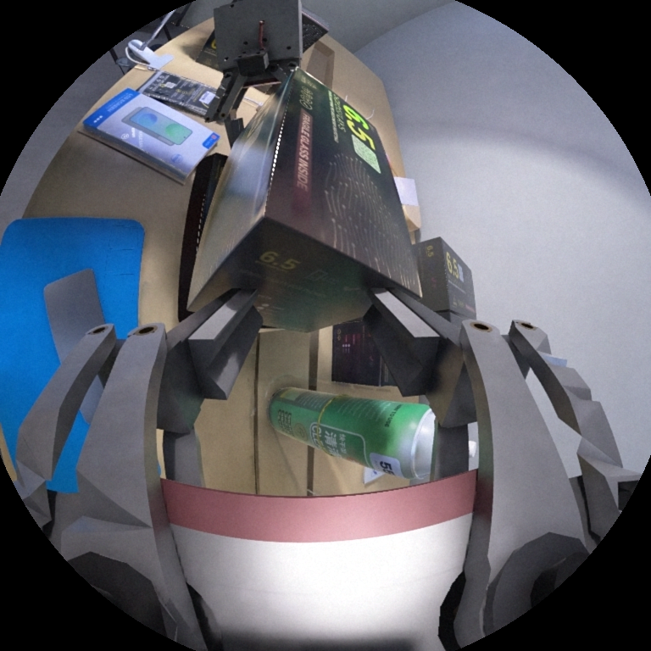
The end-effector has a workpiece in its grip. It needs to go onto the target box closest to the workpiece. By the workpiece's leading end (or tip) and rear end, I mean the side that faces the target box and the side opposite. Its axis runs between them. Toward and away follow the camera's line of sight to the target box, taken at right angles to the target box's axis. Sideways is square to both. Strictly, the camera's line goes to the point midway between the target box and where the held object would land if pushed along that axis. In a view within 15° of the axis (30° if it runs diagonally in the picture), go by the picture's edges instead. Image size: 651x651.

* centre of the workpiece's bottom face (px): (263, 222)
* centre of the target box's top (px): (250, 234)
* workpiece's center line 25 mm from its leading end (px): (279, 206)
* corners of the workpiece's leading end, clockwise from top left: (234, 142), (308, 181), (307, 333), (186, 310)
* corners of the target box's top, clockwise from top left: (214, 151), (292, 178), (294, 328), (194, 329)
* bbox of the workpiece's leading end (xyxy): [186, 142, 308, 333]
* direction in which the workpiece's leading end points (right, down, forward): [-0.68, 0.21, 0.70]
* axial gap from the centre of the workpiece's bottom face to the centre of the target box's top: 25.3 mm
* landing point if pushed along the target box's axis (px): (249, 234)

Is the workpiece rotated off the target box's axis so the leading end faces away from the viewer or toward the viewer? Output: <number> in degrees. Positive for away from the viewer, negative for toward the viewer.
-6

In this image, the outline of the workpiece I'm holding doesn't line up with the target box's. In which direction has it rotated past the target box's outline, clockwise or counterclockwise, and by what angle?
Clockwise, 9°.

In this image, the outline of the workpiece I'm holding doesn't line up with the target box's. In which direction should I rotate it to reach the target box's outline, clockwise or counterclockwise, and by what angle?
Counterclockwise, 9°.
